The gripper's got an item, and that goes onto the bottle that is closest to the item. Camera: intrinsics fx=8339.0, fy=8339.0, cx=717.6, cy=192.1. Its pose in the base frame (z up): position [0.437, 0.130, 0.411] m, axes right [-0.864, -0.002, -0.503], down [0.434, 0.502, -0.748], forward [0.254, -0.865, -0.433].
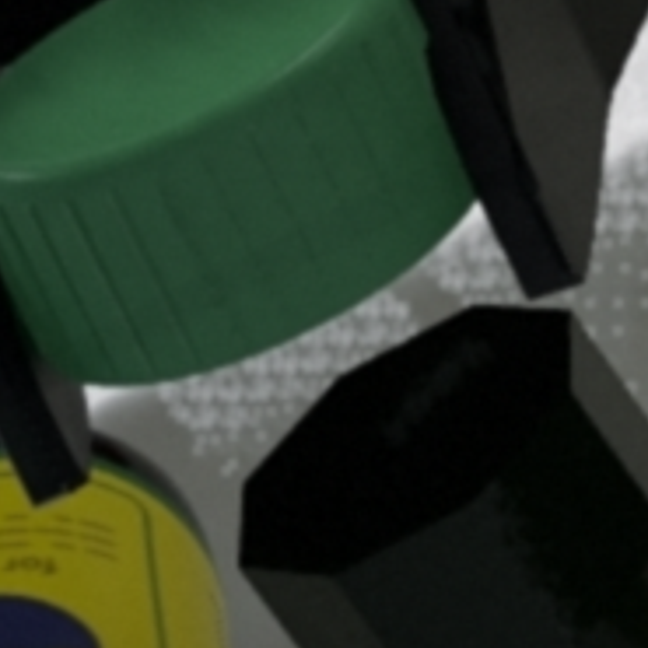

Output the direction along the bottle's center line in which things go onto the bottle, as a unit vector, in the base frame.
[0.00, 0.00, -1.00]
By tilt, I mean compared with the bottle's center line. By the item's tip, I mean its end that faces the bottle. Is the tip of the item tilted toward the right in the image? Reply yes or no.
no
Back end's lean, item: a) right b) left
a
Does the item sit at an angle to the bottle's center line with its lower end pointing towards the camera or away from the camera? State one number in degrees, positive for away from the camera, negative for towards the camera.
-3
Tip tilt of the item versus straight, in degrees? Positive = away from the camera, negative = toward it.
-3°
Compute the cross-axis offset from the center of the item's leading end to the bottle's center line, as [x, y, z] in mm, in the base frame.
[-0.2, 0.8, 0.0]
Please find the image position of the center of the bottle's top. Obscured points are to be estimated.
[400, 437]
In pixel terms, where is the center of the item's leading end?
[271, 253]
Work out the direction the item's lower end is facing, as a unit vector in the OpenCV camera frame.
[0.40, 0.84, 0.37]
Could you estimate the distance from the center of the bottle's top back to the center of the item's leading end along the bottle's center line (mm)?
18 mm
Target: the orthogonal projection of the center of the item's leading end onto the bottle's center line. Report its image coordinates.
[273, 257]
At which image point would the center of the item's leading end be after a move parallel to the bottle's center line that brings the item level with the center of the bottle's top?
[398, 432]
